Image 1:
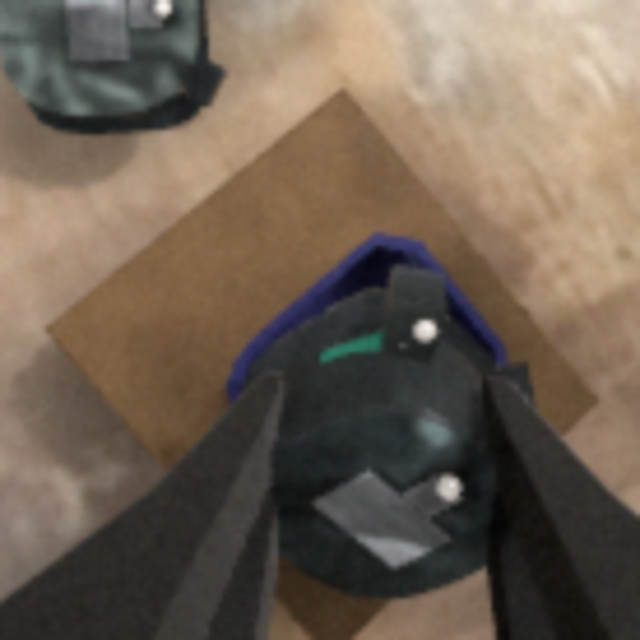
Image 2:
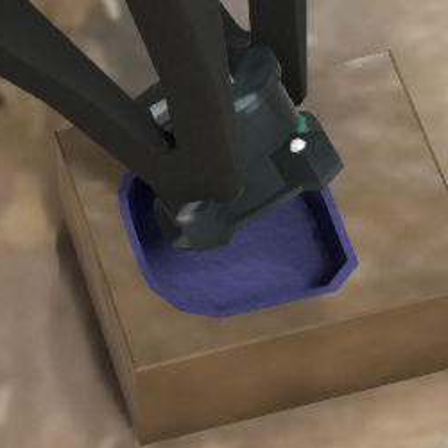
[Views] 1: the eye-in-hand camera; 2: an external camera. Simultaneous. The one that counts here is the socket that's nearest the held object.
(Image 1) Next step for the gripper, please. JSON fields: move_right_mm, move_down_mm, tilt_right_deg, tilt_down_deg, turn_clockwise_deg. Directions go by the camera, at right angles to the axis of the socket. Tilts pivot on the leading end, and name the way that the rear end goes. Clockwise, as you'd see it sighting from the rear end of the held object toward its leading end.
{"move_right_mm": 0.2, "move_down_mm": 2.9, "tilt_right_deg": 9, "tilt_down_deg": -34, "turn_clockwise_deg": 0}
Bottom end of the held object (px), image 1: [392, 388]
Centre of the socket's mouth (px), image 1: [379, 390]
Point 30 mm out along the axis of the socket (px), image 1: [418, 440]
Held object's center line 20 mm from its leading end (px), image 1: [393, 506]
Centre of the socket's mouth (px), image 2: [233, 224]
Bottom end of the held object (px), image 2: [246, 186]
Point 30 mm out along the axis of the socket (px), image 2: [230, 126]
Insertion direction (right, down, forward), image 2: [0.08, 0.58, 0.81]
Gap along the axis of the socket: 13.0 mm
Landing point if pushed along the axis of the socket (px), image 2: [247, 228]
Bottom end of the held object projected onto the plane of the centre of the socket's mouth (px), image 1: [378, 372]
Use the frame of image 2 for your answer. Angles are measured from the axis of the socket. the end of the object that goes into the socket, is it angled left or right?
right
